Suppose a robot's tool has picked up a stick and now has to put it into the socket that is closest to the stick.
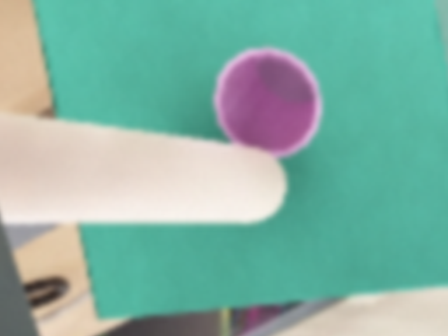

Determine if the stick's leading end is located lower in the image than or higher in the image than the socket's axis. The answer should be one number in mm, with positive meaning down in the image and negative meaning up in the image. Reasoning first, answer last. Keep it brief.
Leading end at [250, 184], socket at [267, 103]
Gap along the axis ≈ 11.0 mm
Pushed straight in, it lands at [264, 161]
Its miss has a component of 58.4 px down in the image
Scale that way ≈ 6.39 px/mm
Offset = 58.4 / 6.39 = 9.1 mm
Answer: 9.1
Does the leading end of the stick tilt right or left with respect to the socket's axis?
right
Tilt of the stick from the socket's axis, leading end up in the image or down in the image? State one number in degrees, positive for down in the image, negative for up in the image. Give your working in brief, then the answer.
Leading end at [250, 184]
50 mm back along its center line: [153, 189]
If it were straight, that would be at [170, 312]
The difference has a component of 114.8 px up in the image
At about 7.73 px/mm, that's 114.8 / 7.73 = 14.9 mm
Its tail end leans asin(14.9 / 50) = 17° that way, so its leading end points down in the image
Answer: 17
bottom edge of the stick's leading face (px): [247, 222]
